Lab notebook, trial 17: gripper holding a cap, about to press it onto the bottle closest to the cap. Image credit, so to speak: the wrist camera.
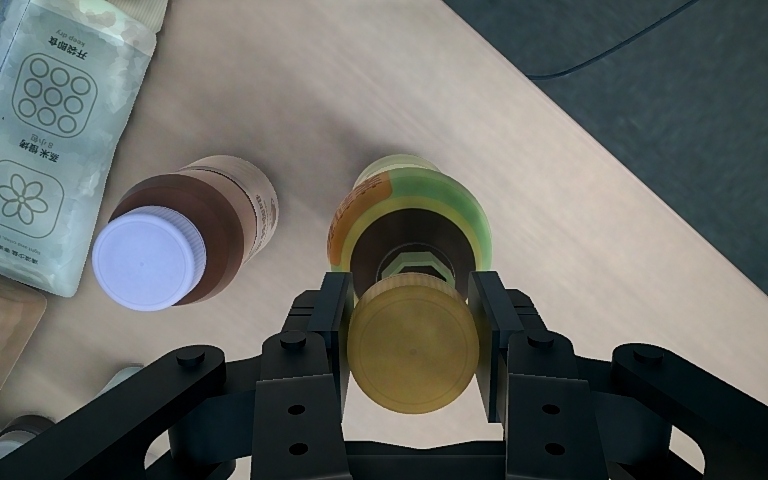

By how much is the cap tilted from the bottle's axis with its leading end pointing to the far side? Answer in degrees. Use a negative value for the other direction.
8
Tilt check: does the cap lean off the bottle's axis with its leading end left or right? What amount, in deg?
0 deg
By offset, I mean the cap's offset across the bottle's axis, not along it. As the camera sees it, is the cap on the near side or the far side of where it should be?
the near side
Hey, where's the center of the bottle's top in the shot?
(418, 296)
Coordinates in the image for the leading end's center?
(411, 333)
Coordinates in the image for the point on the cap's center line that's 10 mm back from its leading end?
(412, 344)
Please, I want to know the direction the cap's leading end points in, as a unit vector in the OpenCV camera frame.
[0.02, -0.10, 0.99]
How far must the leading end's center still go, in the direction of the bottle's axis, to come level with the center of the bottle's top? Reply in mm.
51.0 mm
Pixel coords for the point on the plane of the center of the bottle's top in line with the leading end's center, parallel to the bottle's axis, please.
(403, 276)
